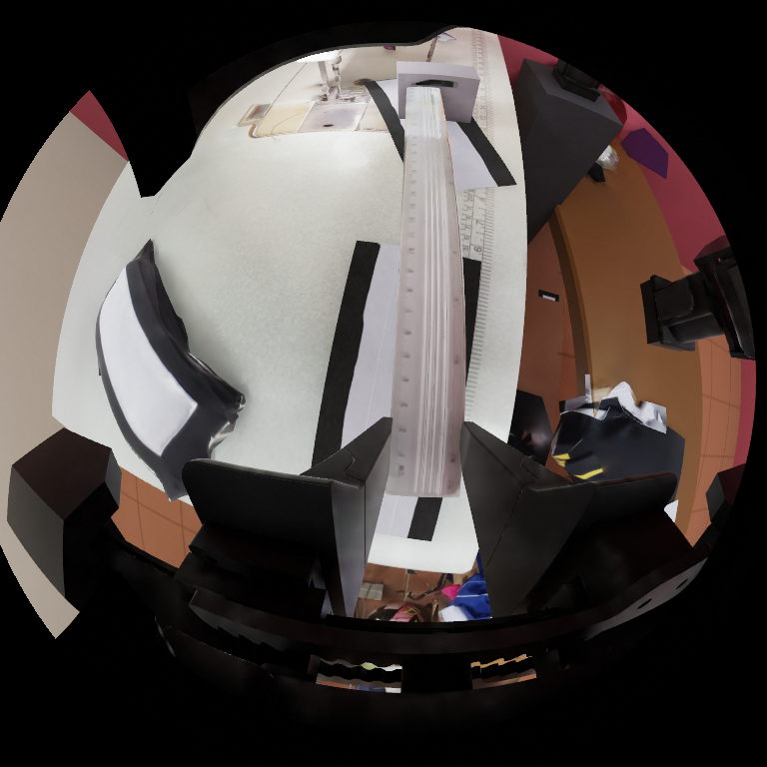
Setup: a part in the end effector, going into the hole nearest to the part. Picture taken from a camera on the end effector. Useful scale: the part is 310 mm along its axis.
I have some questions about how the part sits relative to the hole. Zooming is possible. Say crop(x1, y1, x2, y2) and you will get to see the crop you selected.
crop(380, 70, 500, 190)
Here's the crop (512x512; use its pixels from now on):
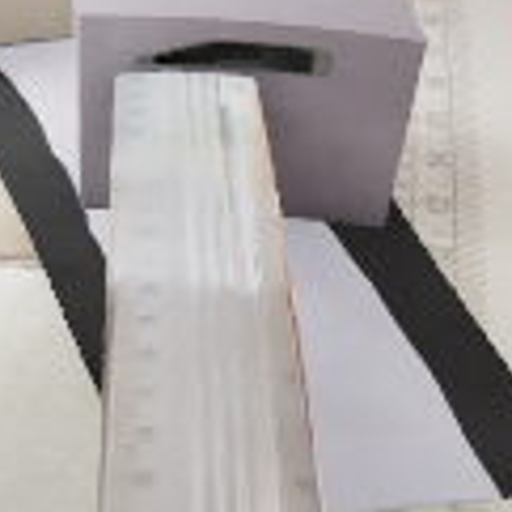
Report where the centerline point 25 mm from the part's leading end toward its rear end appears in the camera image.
[188, 117]
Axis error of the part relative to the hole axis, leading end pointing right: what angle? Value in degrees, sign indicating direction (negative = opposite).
1.3
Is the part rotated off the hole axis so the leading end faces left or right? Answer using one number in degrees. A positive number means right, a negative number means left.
1.3
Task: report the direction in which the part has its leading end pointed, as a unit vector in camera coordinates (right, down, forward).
[0.06, -0.99, 0.15]
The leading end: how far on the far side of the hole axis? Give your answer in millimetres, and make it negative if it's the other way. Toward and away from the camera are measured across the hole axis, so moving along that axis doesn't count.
3.1
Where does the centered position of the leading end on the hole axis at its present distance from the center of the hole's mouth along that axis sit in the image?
[235, 59]
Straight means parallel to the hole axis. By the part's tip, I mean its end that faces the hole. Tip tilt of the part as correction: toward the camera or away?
As correction, the tip should be tilted 6.7° toward the camera.
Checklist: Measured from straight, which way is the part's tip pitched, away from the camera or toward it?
The tip is pitched 6.7° away from the camera.
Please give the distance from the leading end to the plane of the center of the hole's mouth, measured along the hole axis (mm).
2.4
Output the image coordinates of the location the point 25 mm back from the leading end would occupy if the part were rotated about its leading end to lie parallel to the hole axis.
[193, 127]
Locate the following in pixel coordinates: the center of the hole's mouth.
[234, 55]
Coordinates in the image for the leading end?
[185, 75]
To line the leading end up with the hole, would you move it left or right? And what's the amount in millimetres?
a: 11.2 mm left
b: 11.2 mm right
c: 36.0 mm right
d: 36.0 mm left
b
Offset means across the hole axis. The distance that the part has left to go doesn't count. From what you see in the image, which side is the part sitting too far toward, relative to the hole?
The left
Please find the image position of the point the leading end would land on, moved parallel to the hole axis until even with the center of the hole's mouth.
[184, 71]
